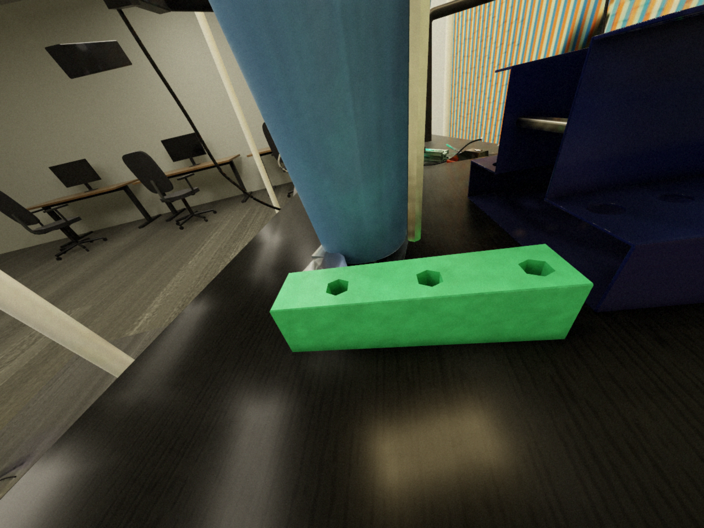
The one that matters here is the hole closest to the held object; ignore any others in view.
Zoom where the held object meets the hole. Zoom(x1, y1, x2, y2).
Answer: zoom(320, 150, 500, 330)
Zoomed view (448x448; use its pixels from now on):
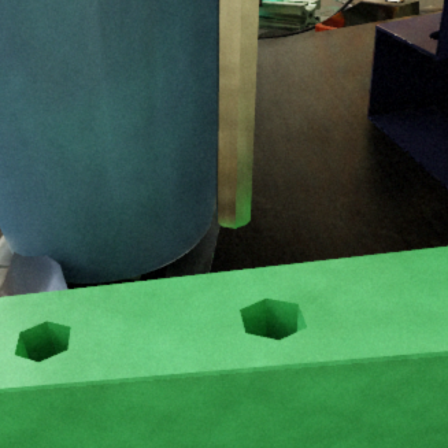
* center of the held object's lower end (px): (232, 223)
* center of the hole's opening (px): (272, 318)
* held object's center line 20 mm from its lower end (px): (237, 59)
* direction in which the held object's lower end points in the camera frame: [0.12, 0.84, 0.54]
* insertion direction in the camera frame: [0.19, 0.81, 0.56]
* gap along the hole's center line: 14 mm
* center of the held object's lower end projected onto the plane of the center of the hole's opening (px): (236, 310)

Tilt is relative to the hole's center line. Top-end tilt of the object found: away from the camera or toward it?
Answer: The top end is tilted 3° away from the camera.

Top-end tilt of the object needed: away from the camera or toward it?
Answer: The top end needs tilting 3° toward the camera.

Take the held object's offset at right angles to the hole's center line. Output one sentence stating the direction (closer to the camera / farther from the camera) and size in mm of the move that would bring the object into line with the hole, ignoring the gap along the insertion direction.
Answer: Move it 2 mm closer to the camera.

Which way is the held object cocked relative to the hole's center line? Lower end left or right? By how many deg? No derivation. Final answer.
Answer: left, 4 deg

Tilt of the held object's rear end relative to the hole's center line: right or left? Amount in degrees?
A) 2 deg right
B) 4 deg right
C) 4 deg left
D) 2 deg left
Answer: B
